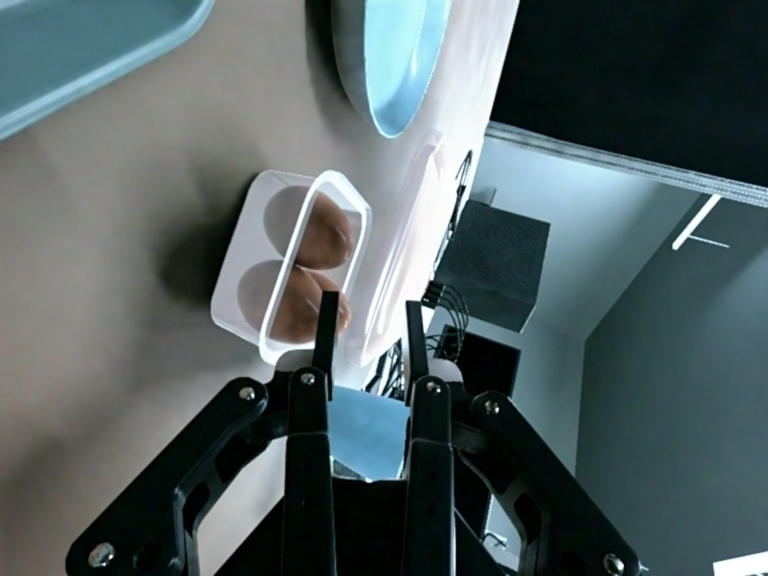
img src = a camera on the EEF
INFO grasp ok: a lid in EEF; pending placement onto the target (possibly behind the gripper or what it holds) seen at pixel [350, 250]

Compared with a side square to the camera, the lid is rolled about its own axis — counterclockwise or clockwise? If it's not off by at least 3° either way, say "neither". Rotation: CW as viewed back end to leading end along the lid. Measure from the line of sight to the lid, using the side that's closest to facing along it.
neither
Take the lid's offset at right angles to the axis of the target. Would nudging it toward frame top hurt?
Yes
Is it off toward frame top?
Yes
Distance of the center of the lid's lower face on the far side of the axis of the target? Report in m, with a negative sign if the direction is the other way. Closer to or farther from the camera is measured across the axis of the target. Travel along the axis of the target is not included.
-0.0112
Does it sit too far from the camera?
No.
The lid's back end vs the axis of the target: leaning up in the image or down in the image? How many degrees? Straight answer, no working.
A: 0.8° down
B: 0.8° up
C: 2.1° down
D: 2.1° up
C
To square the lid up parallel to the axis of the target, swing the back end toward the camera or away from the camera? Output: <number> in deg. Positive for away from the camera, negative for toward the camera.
-1.6
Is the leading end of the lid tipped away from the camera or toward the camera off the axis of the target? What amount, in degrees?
1.6° toward
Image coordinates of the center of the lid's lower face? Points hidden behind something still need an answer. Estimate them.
[402, 254]
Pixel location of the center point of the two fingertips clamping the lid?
[371, 314]
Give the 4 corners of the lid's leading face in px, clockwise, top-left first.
[429, 108], [443, 179], [387, 334], [335, 375]
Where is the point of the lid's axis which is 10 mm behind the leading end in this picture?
[421, 260]
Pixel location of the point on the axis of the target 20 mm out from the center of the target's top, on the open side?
[385, 261]
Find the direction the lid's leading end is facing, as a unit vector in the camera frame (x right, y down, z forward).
[-0.92, -0.35, 0.17]
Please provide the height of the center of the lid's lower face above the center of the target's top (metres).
0.0294
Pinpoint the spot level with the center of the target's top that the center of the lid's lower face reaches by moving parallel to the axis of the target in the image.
[347, 236]
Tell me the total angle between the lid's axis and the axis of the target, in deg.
2.6
